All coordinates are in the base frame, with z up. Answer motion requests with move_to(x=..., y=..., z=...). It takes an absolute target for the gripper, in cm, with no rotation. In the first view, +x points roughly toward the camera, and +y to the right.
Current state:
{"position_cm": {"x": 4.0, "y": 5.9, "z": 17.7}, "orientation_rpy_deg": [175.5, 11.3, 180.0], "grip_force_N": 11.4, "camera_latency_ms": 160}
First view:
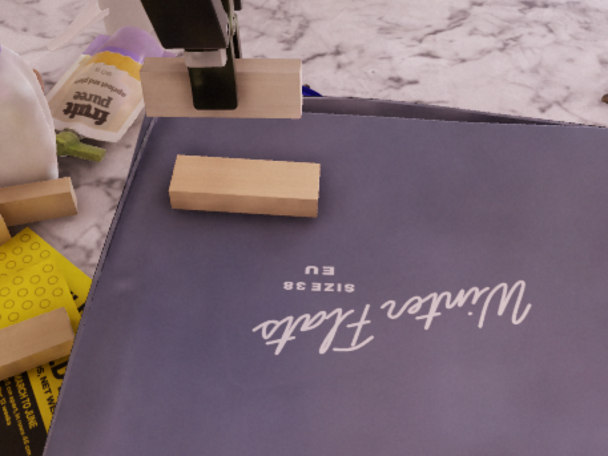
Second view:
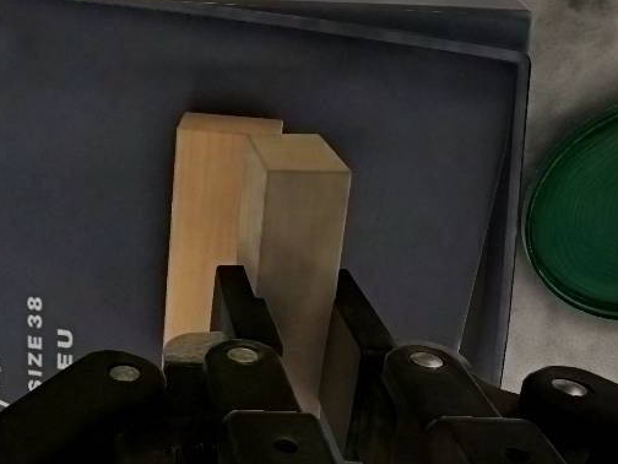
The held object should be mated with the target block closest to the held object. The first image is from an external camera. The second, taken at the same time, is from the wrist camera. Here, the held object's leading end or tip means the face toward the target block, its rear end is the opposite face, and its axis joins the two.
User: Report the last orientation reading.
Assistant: [175.5, 11.3, 180.0]
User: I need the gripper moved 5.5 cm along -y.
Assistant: move_to(x=4.0, y=0.4, z=17.7)
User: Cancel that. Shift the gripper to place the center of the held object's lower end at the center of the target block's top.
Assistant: move_to(x=5.3, y=7.0, z=14.3)
